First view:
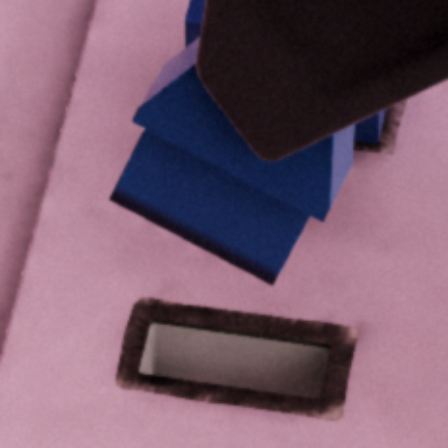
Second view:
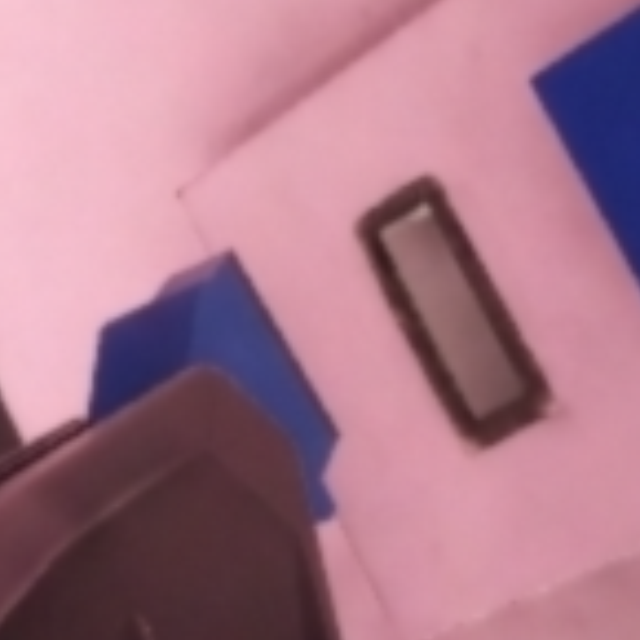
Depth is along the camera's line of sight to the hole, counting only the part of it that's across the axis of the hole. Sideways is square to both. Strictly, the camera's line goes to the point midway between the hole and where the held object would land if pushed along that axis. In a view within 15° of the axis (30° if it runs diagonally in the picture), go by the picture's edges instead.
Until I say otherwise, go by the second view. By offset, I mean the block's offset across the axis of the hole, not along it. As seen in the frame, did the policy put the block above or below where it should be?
Above
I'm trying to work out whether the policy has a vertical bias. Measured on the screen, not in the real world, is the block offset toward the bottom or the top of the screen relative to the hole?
Top
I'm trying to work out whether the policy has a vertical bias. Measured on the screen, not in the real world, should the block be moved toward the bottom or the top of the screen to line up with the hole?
Bottom
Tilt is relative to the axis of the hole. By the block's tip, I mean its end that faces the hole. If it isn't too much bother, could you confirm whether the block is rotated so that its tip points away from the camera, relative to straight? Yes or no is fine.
Yes
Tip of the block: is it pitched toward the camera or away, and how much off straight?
Away, 21°
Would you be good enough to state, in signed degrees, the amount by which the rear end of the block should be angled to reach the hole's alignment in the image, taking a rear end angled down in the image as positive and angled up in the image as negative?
-18°
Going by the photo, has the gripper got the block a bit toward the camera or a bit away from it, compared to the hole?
A bit away from the camera, 1.8 mm.
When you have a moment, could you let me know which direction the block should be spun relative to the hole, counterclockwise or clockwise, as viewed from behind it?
Counterclockwise
